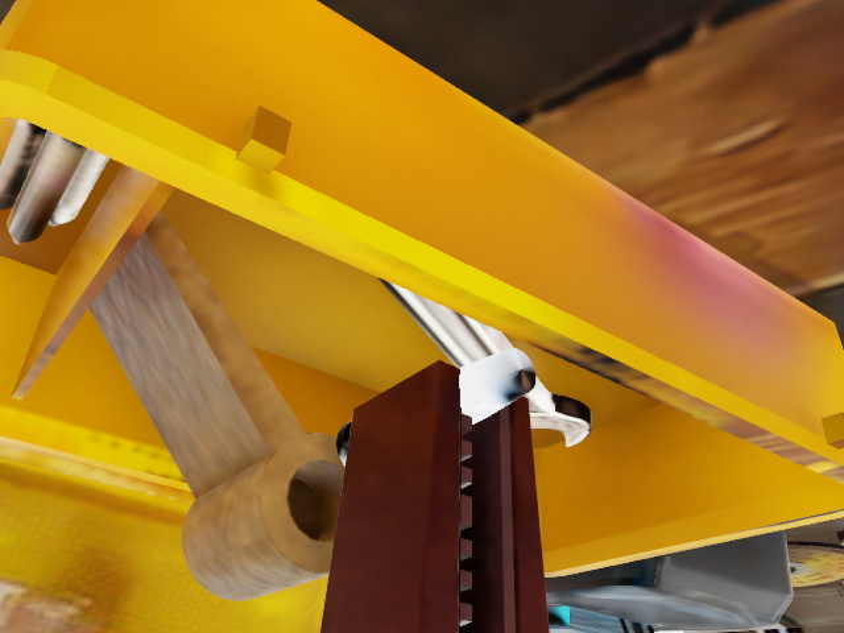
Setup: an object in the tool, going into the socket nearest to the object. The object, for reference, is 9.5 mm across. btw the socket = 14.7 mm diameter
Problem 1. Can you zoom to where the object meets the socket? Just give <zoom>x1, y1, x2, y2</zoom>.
<zoom>210, 320, 520, 630</zoom>
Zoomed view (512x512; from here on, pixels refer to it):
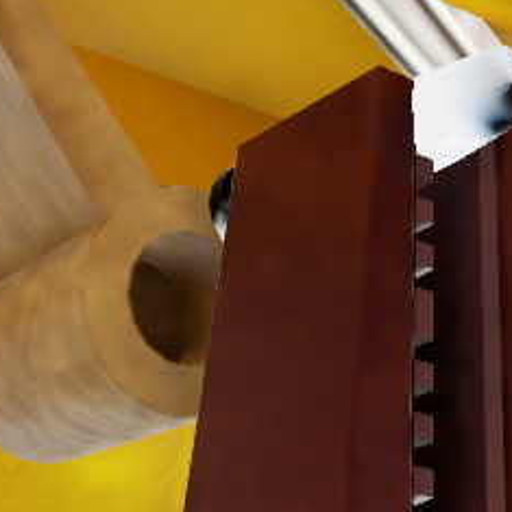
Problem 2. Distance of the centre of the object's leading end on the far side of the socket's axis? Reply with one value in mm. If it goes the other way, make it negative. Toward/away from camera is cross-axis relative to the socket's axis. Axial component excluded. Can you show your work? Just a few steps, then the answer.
Leading end at [247, 210], socket at [189, 296]
Gap along the axis ≈ 11.8 mm
Pushed straight in, it lands at [191, 239]
Its miss has a component of 25.7 px away from the camera
Scale that way ≈ 7.85 px/mm
Offset = 25.7 / 7.85 = 3.3 mm
Final answer: 3.3
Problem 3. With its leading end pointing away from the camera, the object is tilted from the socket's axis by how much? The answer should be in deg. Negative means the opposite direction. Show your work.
Leading end at [247, 210]
30 mm back along its center line: [443, 115]
If it were straight, that would be at [427, 117]
The difference has a component of 15.5 px away from the camera
At about 8.02 px/mm, that's 15.5 / 8.02 = 1.9 mm
Its tail end leans asin(1.9 / 30) = 4° that way, so its leading end points towards the camera
Final answer: -4
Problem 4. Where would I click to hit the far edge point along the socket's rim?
[241, 270]
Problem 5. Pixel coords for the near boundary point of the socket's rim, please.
[134, 324]
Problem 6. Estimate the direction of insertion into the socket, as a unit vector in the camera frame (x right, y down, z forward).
[-0.58, 0.39, 0.71]
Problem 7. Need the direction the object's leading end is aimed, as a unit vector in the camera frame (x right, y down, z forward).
[-0.63, 0.39, 0.67]
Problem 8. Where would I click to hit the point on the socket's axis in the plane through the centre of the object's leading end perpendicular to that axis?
[246, 271]
